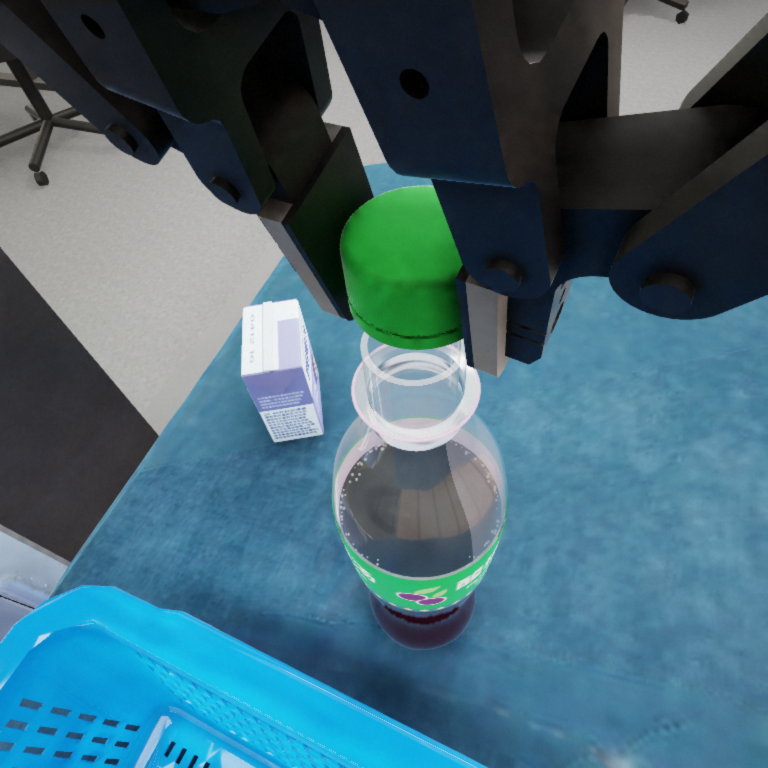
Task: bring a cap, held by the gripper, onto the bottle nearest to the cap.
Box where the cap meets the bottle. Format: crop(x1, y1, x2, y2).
crop(280, 180, 570, 470)
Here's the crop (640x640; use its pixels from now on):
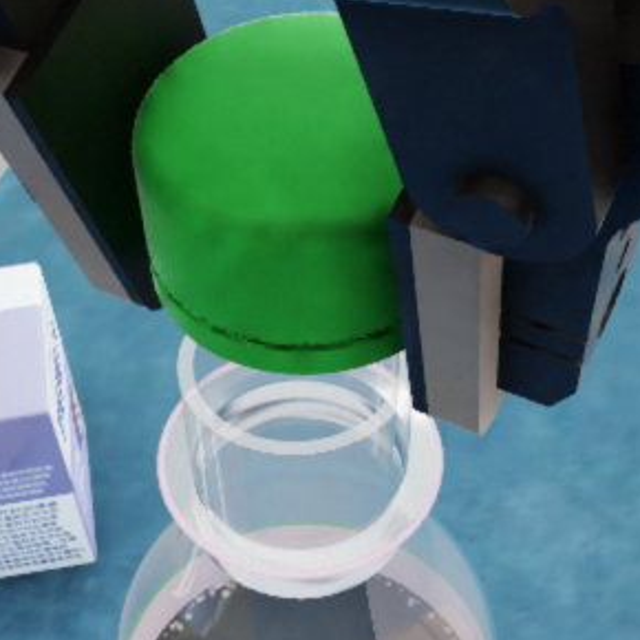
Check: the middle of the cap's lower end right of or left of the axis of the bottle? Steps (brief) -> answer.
Leading end at (308, 251), bottle at (296, 358)
Gap along the axis ≈ 12.3 mm
Pushed straight on, it lands at (310, 337)
Its miss has a component of 14.5 px right
Scale that way ≈ 9.54 px/mm
Offset = 14.5 / 9.54 = 1.5 mm
Final answer: Right
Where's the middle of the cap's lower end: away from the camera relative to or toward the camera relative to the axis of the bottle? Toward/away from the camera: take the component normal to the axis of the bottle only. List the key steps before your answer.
Leading end at (308, 251), bottle at (296, 358)
Gap along the axis ≈ 12.3 mm
Pushed straight on, it lands at (310, 337)
Its miss has a component of 20.6 px away from the camera
Scale that way ≈ 7.13 px/mm
Offset = 20.6 / 7.13 = 2.9 mm
Final answer: Away
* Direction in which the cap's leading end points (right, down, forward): [0.09, 0.56, 0.82]
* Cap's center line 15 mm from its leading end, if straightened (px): (306, 122)
